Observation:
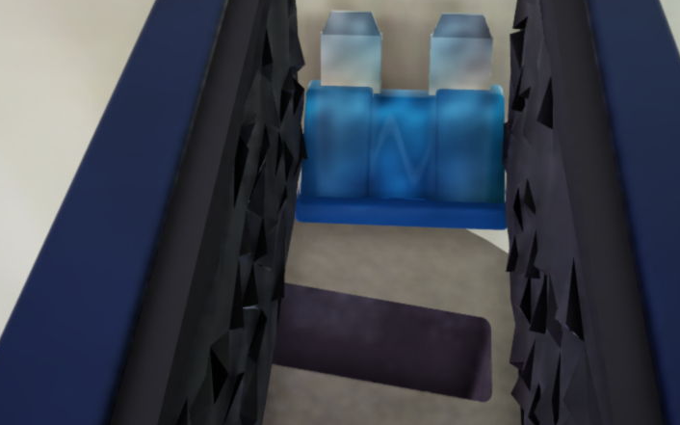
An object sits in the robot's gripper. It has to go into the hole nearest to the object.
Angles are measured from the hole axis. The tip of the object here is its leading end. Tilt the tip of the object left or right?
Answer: Left

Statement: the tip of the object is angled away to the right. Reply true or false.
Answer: true

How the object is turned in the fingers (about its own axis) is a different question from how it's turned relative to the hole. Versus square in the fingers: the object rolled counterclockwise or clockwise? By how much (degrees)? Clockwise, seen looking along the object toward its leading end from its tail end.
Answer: 0.0°

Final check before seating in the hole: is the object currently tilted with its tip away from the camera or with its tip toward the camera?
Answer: It is tilted with its tip 8.2° toward the camera.

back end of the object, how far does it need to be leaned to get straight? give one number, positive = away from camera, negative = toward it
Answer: -8.2°

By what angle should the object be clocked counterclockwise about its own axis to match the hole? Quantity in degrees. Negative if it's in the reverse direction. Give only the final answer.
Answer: -1.7

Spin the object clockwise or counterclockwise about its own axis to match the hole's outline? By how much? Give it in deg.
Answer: 1.7° clockwise

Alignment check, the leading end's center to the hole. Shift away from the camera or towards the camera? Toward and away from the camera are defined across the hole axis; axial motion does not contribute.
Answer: Towards

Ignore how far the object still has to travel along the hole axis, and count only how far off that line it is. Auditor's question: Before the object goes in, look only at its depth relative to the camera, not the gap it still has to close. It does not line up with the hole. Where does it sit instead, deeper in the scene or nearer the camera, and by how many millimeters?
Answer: Deeper in the scene, 3.6 mm
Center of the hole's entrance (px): [361, 336]
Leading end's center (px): [401, 213]
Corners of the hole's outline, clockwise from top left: [245, 275], [490, 318], [492, 403], [220, 354]
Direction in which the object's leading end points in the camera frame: [0.00, 0.92, 0.39]
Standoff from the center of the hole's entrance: 12.3 mm
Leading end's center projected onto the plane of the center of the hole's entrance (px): [381, 313]
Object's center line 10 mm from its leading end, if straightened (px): [419, 120]
